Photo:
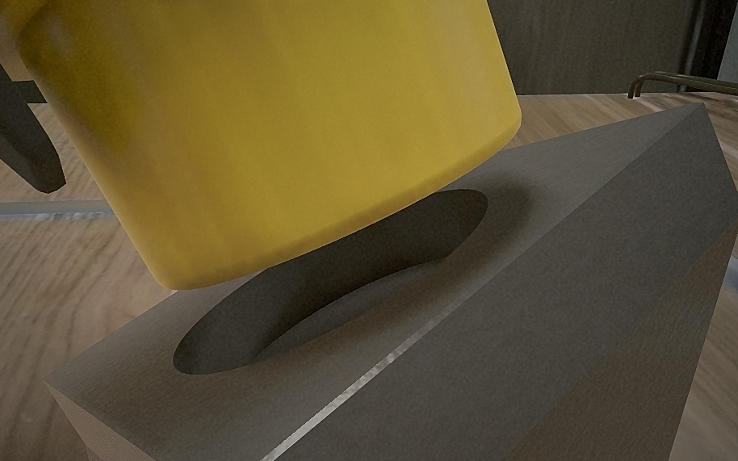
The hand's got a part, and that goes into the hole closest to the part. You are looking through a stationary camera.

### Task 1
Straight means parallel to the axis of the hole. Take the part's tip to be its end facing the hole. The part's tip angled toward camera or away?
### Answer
toward

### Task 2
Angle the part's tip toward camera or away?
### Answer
away

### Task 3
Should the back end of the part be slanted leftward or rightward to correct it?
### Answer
It should be slanted leftward.

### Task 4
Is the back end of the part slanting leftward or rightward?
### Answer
It slants rightward.

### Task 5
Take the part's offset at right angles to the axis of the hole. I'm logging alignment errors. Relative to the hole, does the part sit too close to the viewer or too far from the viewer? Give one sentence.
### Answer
It sits too close to the viewer.

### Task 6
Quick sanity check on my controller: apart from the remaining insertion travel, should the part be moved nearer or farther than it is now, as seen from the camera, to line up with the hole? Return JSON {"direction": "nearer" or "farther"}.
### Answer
{"direction": "farther"}

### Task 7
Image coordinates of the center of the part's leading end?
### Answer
(338, 204)

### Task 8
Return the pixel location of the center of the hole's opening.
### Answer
(325, 272)

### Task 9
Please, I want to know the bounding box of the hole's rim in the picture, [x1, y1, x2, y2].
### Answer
[173, 189, 488, 374]

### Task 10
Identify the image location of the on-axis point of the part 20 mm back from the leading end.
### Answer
(290, 97)

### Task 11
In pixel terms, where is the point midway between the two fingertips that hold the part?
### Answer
(110, 150)

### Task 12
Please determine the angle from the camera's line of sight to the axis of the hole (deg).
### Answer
76

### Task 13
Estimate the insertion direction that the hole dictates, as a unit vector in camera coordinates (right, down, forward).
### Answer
[0.46, 0.86, 0.22]

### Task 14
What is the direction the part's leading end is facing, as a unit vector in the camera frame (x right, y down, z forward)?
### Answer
[0.41, 0.89, 0.20]

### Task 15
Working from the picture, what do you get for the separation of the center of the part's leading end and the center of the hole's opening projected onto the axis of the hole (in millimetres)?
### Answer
14

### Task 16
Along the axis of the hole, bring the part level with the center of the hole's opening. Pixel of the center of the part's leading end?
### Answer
(374, 272)

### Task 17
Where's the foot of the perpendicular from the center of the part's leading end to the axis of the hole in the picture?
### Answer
(293, 212)
